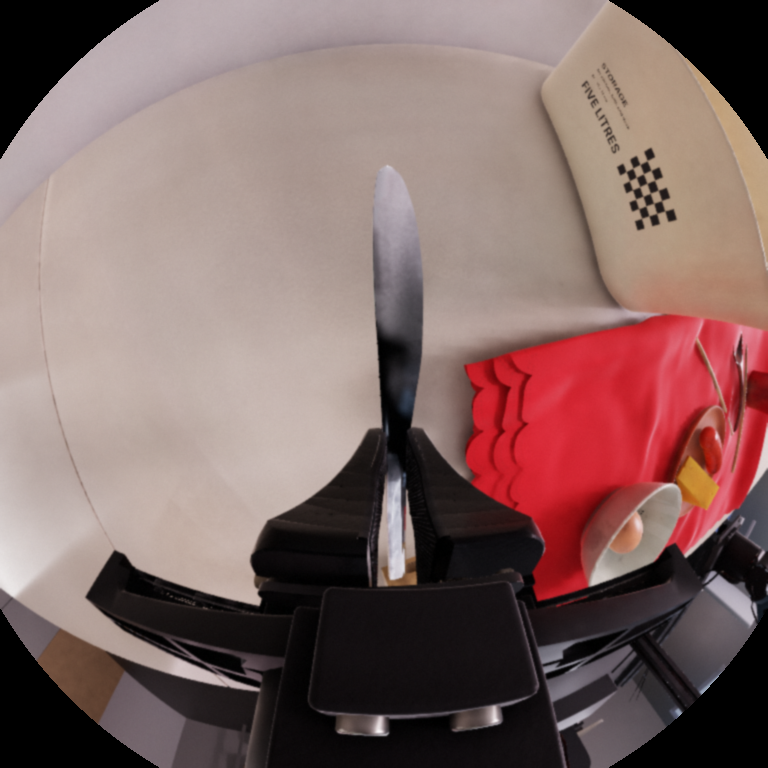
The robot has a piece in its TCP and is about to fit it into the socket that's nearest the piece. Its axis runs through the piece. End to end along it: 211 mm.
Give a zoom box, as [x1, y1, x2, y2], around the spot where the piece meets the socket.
[350, 530, 450, 630]
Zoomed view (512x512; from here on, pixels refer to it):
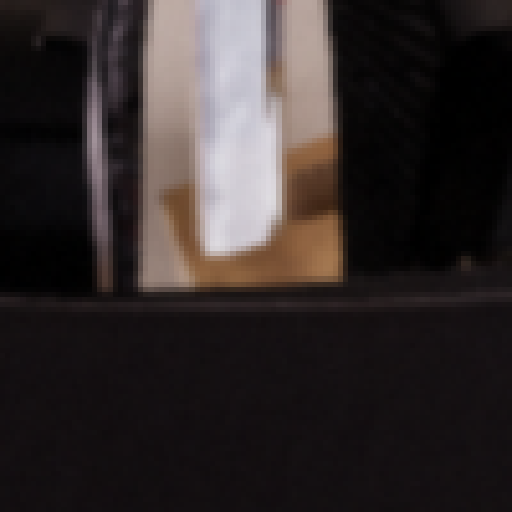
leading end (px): (241, 242)
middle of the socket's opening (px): (321, 188)
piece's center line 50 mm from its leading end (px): (241, 23)
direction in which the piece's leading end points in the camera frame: [0.03, 0.90, 0.44]
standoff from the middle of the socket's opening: 3.9 mm
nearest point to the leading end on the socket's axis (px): (322, 180)
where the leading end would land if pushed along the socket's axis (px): (242, 250)
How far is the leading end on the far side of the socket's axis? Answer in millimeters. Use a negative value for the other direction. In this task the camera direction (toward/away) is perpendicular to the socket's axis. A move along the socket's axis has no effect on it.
-9.0
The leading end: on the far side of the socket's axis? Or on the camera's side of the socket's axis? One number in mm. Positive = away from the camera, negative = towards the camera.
-9.0
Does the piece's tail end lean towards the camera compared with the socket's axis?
no
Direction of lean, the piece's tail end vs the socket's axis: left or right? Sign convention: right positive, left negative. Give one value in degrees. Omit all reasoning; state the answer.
0.1
